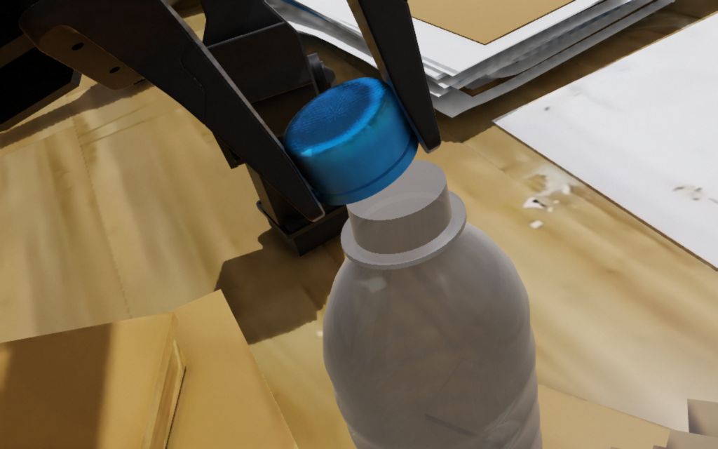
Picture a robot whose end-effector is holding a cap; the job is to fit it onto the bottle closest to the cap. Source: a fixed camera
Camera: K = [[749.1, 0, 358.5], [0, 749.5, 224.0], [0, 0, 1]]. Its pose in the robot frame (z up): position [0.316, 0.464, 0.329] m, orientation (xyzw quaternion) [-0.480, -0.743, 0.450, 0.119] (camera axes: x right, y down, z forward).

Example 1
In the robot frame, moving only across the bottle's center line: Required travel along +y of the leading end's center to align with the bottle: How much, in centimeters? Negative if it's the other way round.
1.1

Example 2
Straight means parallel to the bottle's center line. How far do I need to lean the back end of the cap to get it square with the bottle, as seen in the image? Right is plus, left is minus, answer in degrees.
12°
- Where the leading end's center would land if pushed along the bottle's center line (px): (366, 174)
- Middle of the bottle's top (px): (395, 188)

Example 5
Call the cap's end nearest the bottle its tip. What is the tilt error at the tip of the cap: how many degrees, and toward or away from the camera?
3° away from the camera

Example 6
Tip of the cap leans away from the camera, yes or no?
Yes
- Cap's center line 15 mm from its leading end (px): (336, 118)

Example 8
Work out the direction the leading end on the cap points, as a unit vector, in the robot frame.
[-0.17, 0.13, -0.98]

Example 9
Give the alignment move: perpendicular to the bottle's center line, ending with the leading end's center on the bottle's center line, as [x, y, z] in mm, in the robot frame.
[4.1, 11.3, 0.0]
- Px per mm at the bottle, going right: 3.9
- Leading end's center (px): (362, 161)
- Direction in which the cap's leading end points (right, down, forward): [0.45, 0.68, 0.58]

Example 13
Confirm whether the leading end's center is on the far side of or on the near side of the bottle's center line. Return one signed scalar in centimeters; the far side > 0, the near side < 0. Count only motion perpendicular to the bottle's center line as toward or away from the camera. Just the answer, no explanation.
1.0

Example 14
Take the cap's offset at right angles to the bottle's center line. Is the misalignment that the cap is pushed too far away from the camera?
Yes
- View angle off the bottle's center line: 57°

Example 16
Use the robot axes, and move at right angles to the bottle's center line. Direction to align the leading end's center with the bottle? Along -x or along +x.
+x

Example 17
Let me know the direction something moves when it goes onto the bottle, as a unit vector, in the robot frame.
[0.00, 0.00, -1.00]
